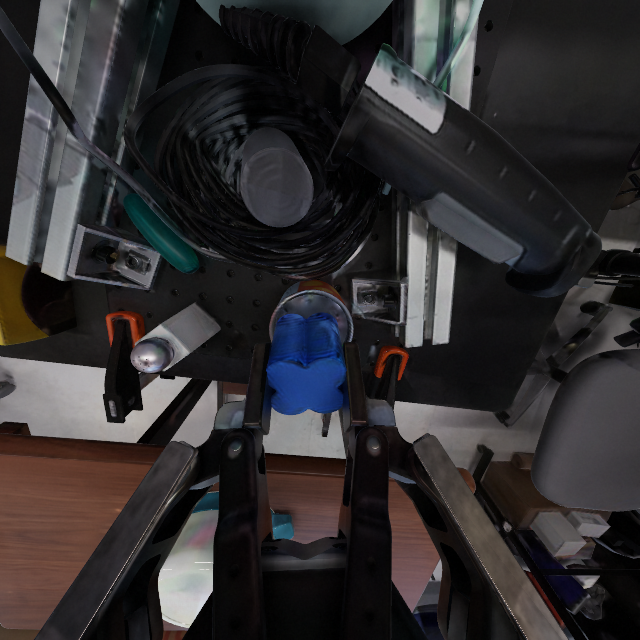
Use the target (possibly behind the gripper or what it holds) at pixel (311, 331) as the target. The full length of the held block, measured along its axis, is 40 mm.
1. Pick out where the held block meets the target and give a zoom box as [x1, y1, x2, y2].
[200, 200, 400, 400]
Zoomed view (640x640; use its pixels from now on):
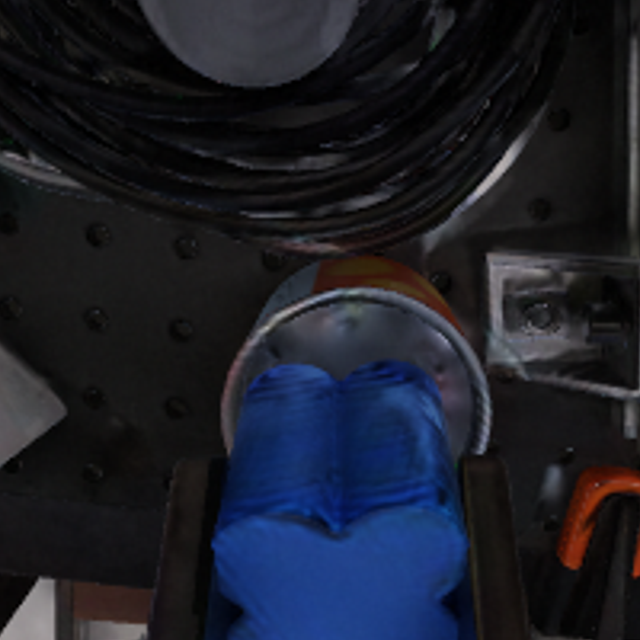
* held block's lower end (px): (345, 444)
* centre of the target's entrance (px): (357, 420)
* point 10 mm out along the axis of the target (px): (357, 437)
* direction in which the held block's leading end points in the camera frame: [-0.04, -0.52, 0.85]
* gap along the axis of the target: 33.7 mm
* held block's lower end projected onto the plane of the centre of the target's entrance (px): (346, 386)

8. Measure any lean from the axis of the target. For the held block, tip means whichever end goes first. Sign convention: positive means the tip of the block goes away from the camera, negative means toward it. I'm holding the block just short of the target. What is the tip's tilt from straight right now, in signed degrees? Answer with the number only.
-12.5

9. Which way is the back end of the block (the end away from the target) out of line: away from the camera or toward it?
Away from the camera

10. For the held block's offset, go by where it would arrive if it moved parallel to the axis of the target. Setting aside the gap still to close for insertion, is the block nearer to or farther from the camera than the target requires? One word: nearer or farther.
nearer

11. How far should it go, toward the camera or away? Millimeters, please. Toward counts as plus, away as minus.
-8.8 mm
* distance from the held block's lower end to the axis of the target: 9.2 mm
